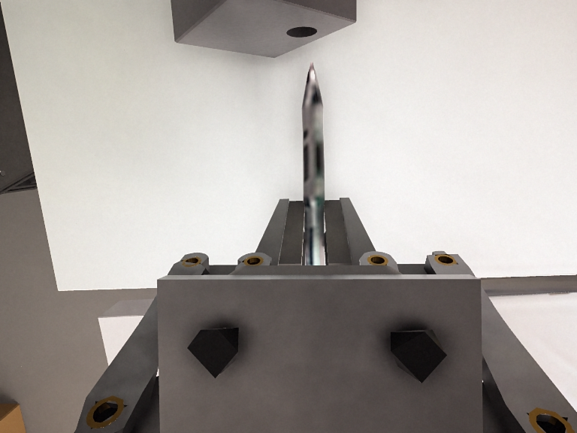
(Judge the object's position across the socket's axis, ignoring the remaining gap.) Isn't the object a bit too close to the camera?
No

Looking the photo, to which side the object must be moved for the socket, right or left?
Left

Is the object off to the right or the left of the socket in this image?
The right

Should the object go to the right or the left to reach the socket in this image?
The left
